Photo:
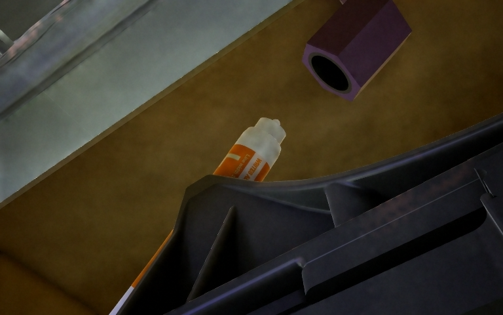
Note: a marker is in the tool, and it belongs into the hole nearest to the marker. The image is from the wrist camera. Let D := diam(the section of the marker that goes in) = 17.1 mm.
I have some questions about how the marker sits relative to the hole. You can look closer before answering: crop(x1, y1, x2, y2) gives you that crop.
crop(160, 0, 400, 240)
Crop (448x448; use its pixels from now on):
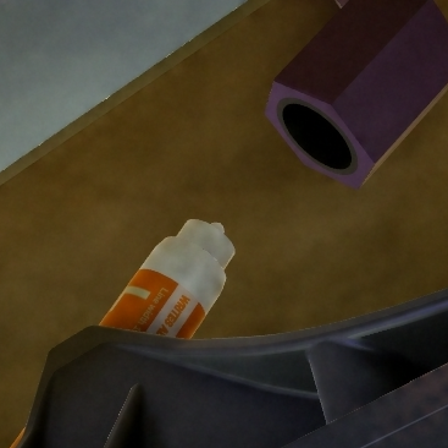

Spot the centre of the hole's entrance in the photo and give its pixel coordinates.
[316, 137]

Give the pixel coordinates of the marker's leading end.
[220, 224]

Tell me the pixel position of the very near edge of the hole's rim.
[330, 122]

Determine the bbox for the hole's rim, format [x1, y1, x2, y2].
[282, 103, 351, 169]

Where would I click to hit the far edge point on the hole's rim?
[304, 150]

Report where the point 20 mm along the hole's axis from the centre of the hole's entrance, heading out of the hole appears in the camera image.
[261, 196]

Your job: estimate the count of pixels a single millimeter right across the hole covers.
4.2

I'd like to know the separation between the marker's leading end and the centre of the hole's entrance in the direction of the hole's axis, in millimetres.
35.1

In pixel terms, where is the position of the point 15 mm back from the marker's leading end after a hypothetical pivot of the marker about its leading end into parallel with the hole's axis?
[174, 273]

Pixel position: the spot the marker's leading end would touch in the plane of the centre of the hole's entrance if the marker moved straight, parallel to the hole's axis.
[322, 114]

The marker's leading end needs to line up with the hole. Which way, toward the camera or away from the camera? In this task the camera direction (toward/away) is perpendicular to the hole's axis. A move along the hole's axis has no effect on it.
Away

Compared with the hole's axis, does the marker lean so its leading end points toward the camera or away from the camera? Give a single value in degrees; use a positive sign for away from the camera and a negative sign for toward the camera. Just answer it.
+9

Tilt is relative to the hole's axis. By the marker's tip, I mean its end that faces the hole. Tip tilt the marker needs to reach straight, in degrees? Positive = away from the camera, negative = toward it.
-9°

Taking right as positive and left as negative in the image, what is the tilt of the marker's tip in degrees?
-7°

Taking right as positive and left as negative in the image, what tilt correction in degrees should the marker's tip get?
7°
